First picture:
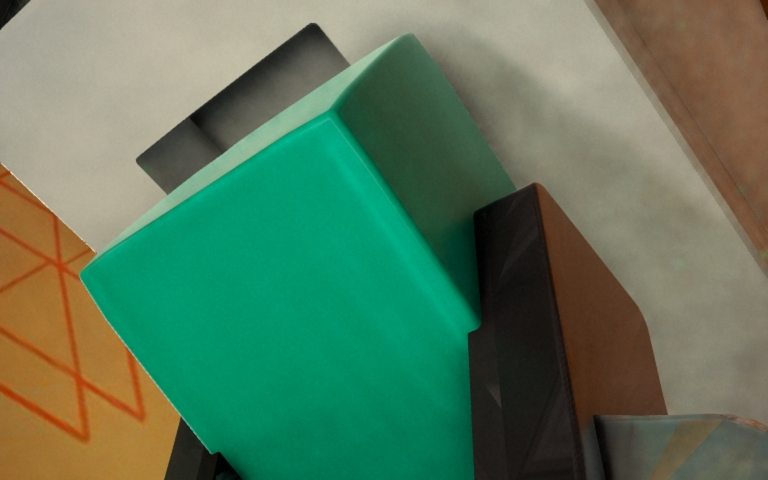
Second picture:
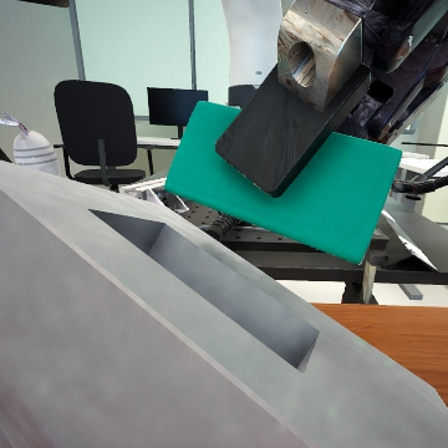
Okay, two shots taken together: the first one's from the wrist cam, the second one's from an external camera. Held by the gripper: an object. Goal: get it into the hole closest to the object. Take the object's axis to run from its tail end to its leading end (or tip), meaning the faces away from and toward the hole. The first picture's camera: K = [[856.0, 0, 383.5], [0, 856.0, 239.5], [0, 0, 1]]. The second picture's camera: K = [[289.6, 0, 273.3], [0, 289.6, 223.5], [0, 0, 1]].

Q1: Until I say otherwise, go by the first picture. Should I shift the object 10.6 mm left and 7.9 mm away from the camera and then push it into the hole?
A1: No. Swing the object's tail end 8 degrees right and 7 degrees away from the camera, pivoting on its leading end. Then make that move, and guide it straight in.
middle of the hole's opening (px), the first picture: (374, 271)
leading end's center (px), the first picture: (454, 318)
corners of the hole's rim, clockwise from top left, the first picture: (130, 160), (313, 19), (601, 373), (419, 454)
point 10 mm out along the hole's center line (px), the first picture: (364, 317)
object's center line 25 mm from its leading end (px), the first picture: (405, 457)
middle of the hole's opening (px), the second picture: (212, 275)
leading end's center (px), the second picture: (264, 228)
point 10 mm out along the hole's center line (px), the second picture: (231, 243)
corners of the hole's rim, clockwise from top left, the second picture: (83, 207), (164, 222), (320, 331), (303, 374)
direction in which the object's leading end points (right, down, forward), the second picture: [-0.35, 0.93, -0.01]
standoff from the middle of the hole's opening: 17.1 mm
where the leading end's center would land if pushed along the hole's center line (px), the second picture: (236, 276)
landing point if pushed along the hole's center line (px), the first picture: (462, 236)
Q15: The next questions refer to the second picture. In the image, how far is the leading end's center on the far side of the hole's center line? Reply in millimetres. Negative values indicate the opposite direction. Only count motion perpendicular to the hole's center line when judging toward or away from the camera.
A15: 11.8
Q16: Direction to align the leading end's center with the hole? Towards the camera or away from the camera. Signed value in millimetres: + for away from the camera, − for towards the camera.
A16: -11.8
